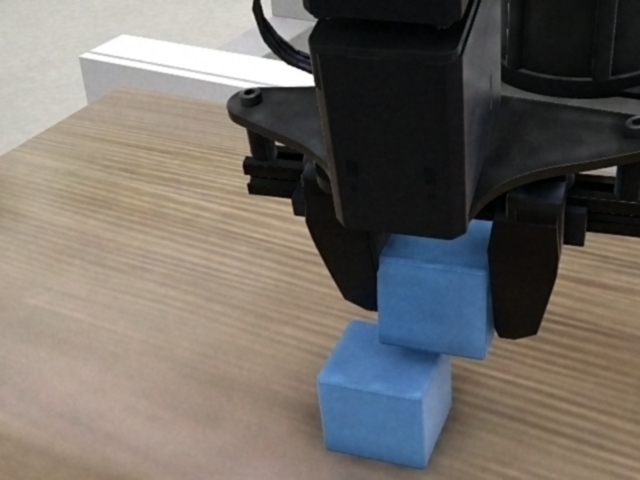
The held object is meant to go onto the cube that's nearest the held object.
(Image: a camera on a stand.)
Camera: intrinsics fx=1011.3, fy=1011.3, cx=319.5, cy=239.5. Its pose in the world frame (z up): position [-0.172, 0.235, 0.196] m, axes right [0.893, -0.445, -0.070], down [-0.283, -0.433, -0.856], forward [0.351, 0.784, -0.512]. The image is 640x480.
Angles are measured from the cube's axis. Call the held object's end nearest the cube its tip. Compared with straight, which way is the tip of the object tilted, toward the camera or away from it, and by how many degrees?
Toward the camera, 2°
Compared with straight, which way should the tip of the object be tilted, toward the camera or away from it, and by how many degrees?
Away from the camera, 2°
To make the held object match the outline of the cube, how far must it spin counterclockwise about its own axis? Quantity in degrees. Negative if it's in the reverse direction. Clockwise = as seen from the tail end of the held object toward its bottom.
0
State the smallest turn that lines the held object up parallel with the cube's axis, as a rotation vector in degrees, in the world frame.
[1, -2, 0]
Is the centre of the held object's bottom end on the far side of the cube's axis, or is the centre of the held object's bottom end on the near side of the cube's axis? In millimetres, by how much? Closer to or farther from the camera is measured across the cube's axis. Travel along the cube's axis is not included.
far side, 8 mm
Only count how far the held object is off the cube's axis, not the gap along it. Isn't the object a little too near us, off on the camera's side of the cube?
No
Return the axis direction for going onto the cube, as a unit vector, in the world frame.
[0.00, 0.00, -1.00]
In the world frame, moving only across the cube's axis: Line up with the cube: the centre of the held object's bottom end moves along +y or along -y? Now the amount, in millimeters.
+y, 2 mm
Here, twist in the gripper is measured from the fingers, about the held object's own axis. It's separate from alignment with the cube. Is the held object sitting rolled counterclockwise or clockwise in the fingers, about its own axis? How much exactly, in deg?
clockwise, 3°
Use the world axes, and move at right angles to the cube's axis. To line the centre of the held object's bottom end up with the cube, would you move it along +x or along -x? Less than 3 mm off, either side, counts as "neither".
-x
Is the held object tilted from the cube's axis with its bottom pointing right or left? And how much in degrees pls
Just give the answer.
left, 1°
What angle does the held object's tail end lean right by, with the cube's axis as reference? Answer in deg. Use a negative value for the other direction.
1
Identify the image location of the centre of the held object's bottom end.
[443, 323]
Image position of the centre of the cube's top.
[384, 354]
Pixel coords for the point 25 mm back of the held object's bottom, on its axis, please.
[444, 244]
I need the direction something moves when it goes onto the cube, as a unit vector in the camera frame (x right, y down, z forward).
[0.07, 0.86, 0.51]
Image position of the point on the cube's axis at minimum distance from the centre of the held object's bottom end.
[383, 341]
